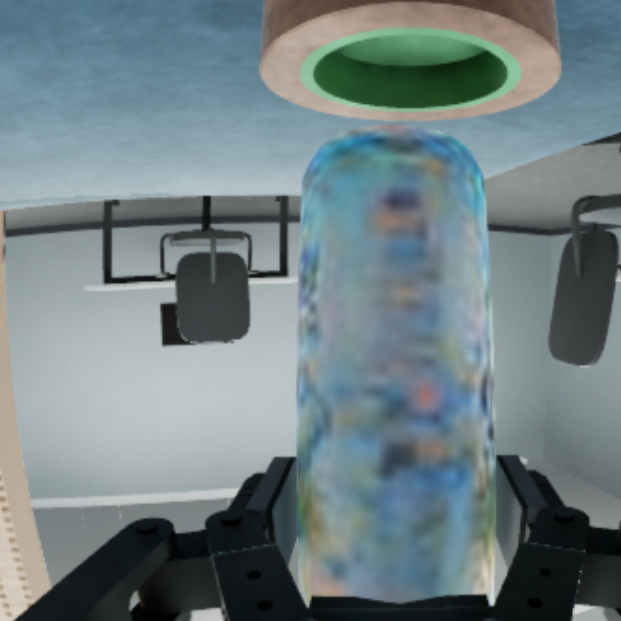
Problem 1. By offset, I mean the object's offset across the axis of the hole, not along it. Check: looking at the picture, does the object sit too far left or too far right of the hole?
Too far left
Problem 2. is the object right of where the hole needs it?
no
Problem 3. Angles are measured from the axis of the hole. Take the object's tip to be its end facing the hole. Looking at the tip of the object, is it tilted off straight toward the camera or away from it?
Away
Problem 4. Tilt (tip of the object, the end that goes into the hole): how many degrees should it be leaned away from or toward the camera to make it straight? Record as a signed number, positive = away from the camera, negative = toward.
-15°
